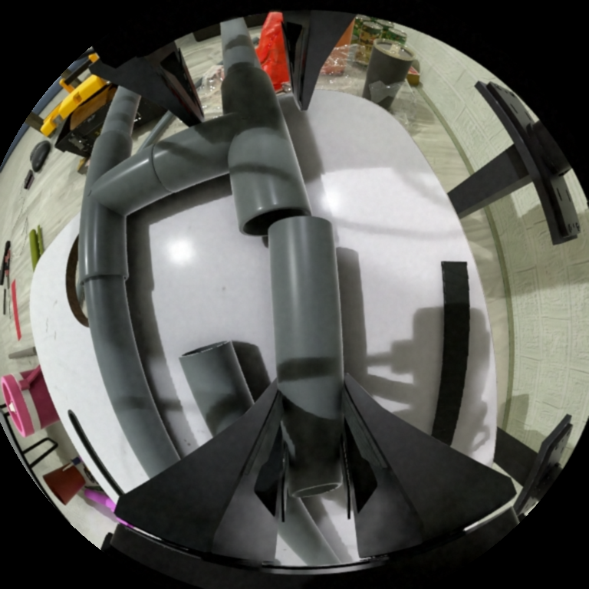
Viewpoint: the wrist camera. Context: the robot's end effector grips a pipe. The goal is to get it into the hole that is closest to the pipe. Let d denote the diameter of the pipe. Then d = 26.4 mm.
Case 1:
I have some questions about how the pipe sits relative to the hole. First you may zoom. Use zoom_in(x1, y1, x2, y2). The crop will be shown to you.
zoom_in(90, 100, 400, 410)
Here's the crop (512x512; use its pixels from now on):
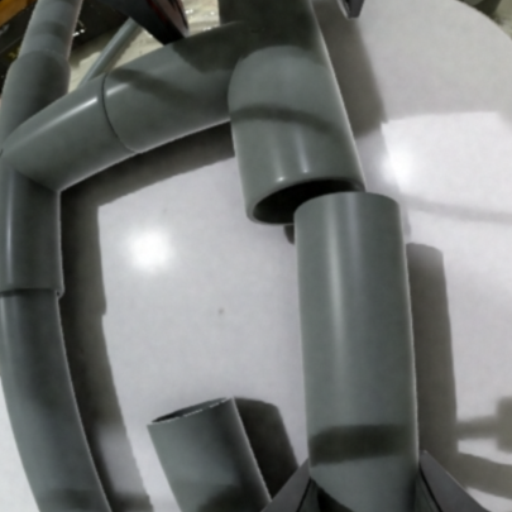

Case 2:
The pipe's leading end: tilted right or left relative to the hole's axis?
Right

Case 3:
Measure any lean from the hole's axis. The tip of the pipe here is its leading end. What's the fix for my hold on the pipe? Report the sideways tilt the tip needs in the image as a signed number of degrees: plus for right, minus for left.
-9°
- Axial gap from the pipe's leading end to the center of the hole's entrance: 0.0058 m

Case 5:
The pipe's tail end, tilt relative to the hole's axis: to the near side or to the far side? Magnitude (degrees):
3° to the near side
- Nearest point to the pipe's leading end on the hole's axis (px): x=311, y=224
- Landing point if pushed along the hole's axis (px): x=342, y=191
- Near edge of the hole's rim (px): x=298, y=183
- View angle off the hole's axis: 70°

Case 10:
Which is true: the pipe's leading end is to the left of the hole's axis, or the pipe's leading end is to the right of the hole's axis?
Right

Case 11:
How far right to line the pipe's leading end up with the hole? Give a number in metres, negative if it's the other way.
-0.0096
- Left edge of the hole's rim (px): x=254, y=216
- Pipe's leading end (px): x=347, y=212
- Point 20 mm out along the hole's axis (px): x=322, y=277
